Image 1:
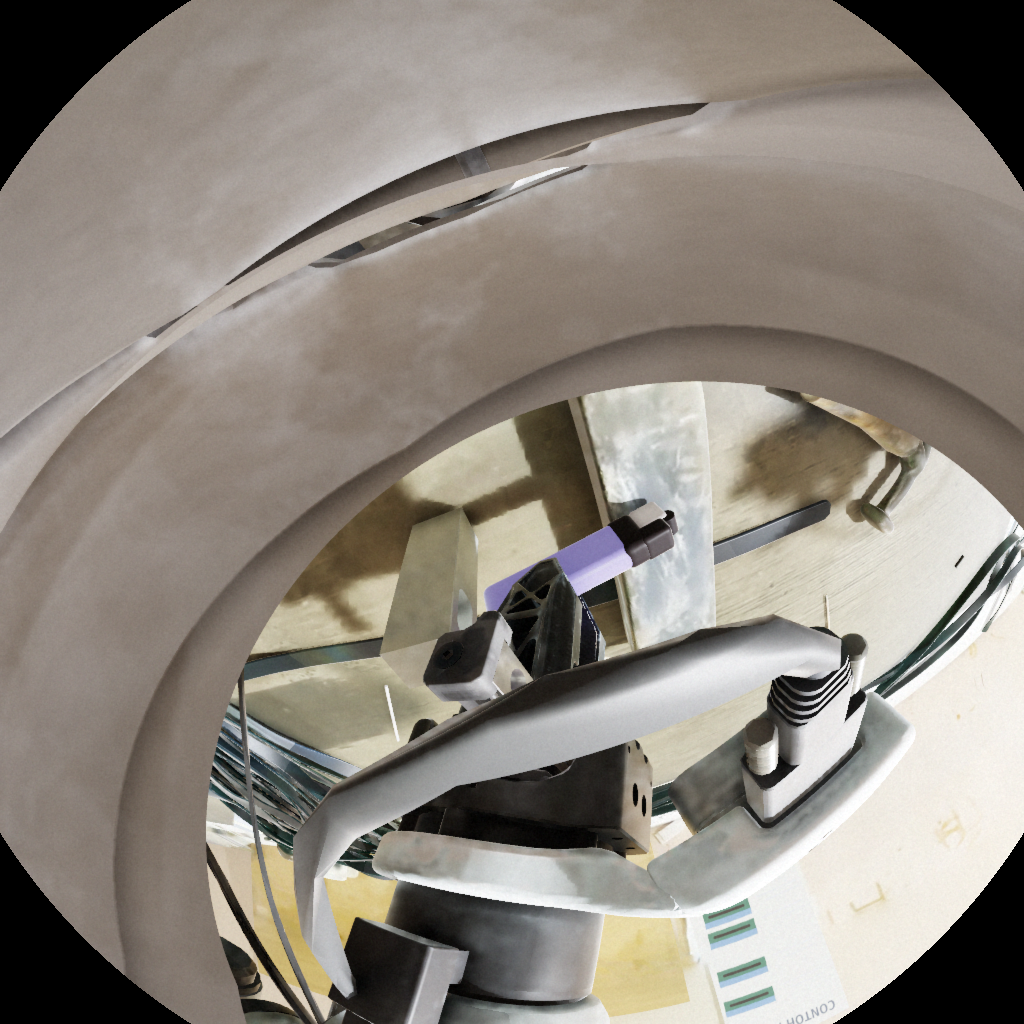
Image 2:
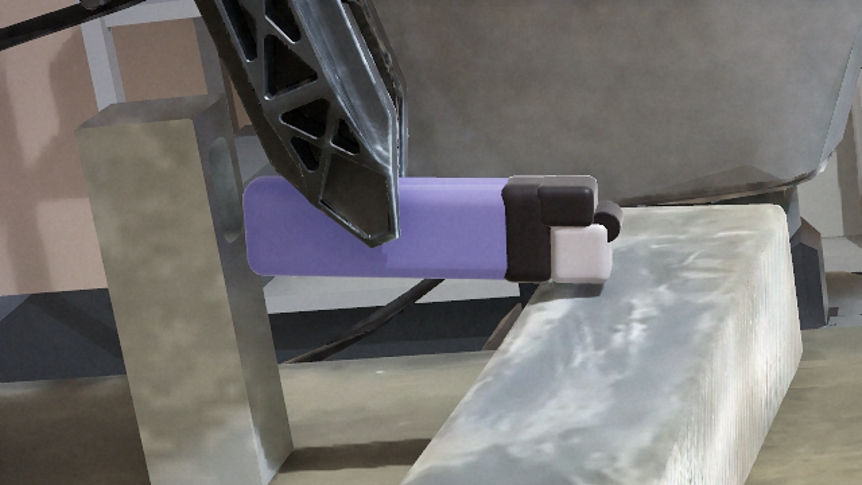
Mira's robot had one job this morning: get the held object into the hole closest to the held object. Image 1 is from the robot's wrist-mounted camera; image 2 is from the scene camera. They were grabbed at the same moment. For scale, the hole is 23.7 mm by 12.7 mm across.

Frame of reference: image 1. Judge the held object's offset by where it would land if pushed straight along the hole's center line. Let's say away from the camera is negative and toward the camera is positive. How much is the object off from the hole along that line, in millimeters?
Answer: -10 mm
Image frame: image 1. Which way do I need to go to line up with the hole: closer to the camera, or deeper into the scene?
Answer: Closer to the camera.
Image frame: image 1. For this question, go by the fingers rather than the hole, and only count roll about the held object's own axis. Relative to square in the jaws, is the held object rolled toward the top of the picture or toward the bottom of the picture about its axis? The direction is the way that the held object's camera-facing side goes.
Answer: Down
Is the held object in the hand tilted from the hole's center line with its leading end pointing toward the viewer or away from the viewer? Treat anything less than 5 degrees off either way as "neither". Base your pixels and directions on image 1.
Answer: neither
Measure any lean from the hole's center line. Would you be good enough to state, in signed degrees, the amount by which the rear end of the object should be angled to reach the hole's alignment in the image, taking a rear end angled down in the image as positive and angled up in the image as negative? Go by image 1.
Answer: +8°
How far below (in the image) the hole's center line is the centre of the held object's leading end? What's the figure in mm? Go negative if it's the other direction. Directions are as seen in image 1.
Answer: 1
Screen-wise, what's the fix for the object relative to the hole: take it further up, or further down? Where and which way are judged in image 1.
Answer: Take it further up on the screen.
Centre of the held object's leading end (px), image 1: (488, 612)
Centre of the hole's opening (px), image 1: (465, 615)
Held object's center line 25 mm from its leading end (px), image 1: (544, 584)
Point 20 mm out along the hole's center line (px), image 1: (514, 600)
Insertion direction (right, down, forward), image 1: [-0.93, 0.34, 0.13]
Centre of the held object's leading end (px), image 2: (247, 225)
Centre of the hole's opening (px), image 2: (225, 189)
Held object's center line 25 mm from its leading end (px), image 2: (356, 227)
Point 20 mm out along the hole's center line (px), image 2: (308, 183)
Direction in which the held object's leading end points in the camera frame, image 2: [-0.98, -0.01, 0.17]
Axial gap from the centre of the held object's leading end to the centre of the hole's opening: 7 mm
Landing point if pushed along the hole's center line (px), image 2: (220, 227)
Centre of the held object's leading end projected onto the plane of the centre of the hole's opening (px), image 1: (473, 616)
